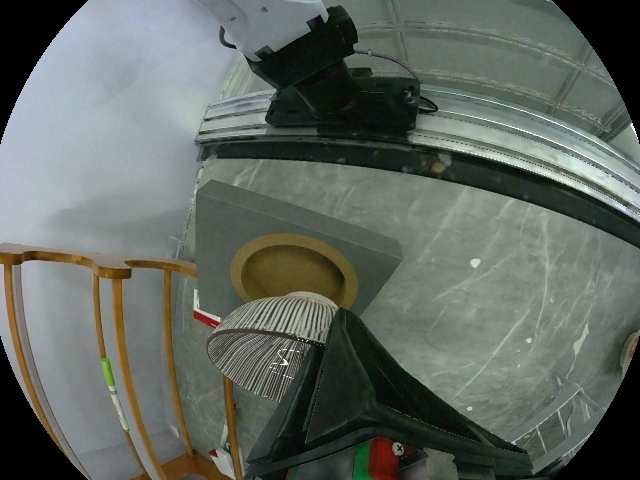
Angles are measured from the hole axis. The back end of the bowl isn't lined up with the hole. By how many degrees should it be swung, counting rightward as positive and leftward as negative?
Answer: +6°
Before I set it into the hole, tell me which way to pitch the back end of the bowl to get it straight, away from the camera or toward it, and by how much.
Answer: Away from the camera by 2°
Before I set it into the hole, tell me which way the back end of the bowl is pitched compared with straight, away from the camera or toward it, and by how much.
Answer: Toward the camera by 2°
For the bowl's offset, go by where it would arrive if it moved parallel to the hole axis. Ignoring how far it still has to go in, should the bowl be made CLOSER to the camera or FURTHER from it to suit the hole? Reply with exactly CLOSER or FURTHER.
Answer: CLOSER
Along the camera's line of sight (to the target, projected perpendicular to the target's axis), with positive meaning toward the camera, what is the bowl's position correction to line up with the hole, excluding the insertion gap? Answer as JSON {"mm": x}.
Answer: {"mm": 23}
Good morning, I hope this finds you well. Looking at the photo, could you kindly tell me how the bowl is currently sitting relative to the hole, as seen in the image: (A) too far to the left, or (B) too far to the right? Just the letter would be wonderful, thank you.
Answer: B
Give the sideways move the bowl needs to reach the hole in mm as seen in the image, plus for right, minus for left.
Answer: -15 mm
